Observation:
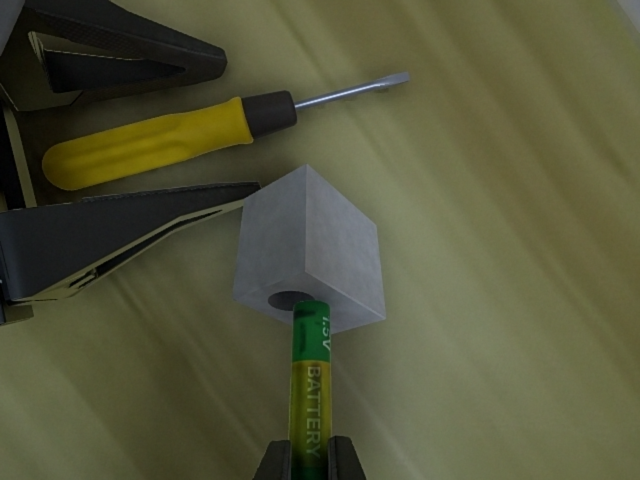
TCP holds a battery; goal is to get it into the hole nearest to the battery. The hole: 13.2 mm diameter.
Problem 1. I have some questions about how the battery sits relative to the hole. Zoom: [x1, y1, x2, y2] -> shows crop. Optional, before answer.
[200, 250, 390, 440]
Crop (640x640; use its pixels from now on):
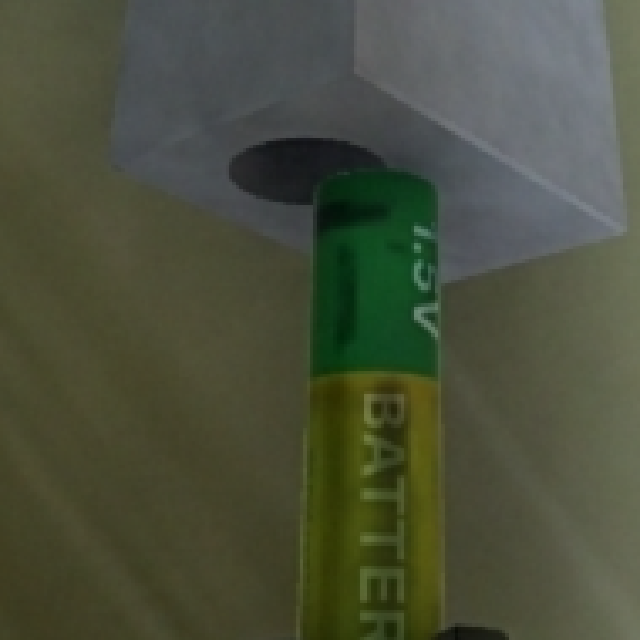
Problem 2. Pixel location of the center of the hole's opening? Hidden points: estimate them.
(308, 173)
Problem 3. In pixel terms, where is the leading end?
(376, 188)
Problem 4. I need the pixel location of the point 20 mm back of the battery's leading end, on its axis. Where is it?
(373, 439)
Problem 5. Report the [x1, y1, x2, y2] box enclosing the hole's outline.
[227, 137, 389, 205]
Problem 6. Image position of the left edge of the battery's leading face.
(313, 186)
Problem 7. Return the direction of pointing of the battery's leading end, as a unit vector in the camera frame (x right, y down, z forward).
[0.00, -0.87, 0.49]
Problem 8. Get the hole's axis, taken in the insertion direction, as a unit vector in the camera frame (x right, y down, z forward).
[-0.01, -0.83, 0.55]
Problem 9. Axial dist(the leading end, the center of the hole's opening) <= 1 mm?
Yes
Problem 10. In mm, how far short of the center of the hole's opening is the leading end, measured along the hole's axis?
0.6 mm
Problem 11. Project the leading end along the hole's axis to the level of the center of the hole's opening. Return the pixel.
(376, 181)
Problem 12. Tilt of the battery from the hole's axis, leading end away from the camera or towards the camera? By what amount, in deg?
4° towards
